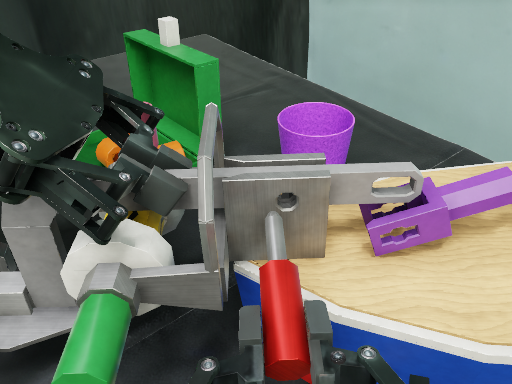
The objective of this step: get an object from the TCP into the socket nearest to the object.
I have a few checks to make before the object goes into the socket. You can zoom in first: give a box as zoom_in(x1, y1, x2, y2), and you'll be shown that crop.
zoom_in(230, 170, 330, 270)
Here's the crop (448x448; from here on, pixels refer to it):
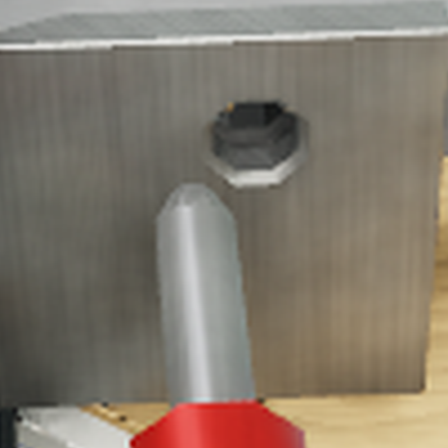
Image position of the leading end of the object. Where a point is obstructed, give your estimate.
[191, 195]
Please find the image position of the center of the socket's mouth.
[257, 142]
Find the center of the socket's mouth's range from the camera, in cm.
21.6 cm
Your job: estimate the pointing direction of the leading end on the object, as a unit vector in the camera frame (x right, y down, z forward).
[-0.04, -0.69, 0.73]
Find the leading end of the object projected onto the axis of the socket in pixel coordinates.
[260, 169]
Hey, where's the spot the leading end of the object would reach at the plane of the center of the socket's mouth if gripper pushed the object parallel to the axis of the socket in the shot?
[189, 167]
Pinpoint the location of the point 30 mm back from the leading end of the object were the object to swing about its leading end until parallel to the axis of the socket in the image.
[206, 396]
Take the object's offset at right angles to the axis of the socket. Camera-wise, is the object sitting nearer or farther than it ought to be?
farther
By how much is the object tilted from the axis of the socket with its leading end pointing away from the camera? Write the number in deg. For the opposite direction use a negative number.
-8
